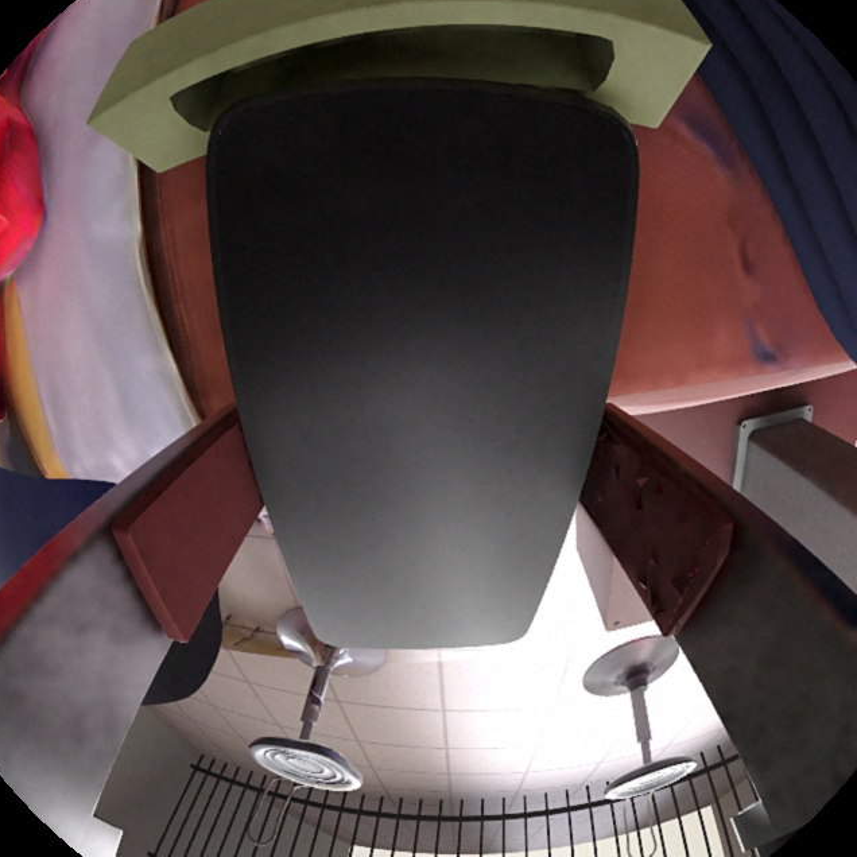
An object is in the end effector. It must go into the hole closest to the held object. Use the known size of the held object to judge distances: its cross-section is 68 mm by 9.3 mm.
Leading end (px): (425, 81)
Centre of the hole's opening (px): (375, 61)
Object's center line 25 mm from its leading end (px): (423, 232)
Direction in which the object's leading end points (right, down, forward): [0.01, -0.86, -0.51]
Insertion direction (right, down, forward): [0.00, -1.00, -0.06]
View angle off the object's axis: 68°
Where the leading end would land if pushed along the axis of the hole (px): (425, 67)
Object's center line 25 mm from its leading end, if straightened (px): (425, 213)
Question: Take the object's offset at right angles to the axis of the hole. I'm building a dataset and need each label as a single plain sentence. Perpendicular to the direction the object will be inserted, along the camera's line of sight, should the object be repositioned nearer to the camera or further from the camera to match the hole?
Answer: It should be repositioned nearer to the camera.
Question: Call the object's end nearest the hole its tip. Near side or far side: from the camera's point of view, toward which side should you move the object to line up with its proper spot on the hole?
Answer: Near side
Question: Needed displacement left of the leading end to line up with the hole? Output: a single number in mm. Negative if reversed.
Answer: +7.7
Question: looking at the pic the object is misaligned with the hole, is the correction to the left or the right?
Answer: to the left
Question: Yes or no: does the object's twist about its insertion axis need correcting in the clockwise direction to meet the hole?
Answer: No
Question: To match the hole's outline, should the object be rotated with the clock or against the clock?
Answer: against
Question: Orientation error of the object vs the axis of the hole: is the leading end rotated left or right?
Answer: Left
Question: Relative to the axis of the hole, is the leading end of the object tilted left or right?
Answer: Left
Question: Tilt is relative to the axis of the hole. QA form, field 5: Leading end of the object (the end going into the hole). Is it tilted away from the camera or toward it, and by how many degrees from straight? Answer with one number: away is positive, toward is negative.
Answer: -27°
